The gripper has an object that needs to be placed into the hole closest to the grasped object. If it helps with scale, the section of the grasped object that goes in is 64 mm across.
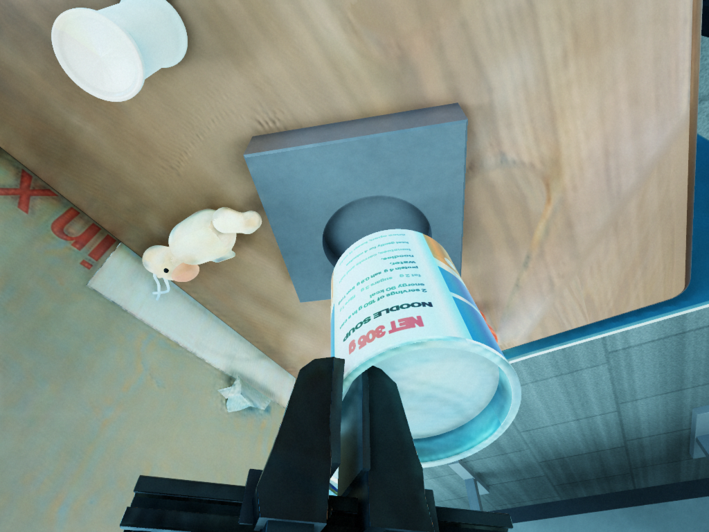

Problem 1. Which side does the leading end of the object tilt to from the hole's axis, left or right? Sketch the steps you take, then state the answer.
Leading end at (392, 284)
50 mm back along its center line: (410, 353)
If it were straight, that would be at (402, 369)
The difference has a component of 9.0 px right
At about 2.44 px/mm, that's 9.0 / 2.44 = 3.7 mm
Its tail end leans asin(3.7 / 50) = 4° that way, so its leading end points left
Answer: Left

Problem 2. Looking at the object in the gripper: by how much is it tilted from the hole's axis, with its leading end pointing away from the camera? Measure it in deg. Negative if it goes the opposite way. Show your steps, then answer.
Leading end at (392, 284)
50 mm back along its center line: (410, 353)
If it were straight, that would be at (402, 369)
The difference has a component of 12.7 px towards the camera
At about 1.37 px/mm, that's 12.7 / 1.37 = 9.3 mm
Its tail end leans asin(9.3 / 50) = 11° that way, so its leading end points away from the camera
Answer: 11
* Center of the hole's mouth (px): (376, 242)
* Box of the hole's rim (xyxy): [322, 195, 432, 281]
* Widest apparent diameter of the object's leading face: 124 px
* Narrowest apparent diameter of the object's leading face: 101 px
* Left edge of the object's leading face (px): (331, 292)
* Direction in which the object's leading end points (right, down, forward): [-0.05, -0.51, 0.86]
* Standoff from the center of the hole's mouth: 36.2 mm
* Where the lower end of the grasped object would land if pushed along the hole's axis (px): (387, 241)
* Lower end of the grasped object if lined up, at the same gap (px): (380, 286)
